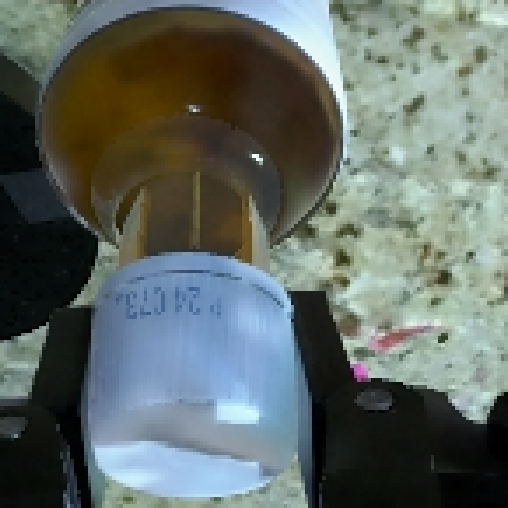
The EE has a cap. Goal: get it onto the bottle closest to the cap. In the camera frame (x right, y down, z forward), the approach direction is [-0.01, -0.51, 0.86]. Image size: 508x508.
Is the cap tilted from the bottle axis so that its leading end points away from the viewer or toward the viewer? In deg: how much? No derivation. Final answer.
15 degrees toward
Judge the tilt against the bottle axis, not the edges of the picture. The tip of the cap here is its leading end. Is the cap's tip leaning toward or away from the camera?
It's leaning toward the camera.
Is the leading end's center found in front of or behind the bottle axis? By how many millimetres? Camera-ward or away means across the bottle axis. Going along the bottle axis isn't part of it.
4.7 mm in front
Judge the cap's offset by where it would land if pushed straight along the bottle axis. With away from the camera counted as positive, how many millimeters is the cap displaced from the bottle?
-4.7 mm
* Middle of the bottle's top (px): (192, 308)
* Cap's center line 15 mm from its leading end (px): (190, 398)
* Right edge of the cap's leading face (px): (293, 317)
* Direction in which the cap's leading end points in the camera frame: [-0.01, -0.72, 0.69]
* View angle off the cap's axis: 55 degrees
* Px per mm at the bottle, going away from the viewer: 4.8
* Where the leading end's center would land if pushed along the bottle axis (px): (194, 285)
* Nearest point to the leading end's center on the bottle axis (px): (190, 337)
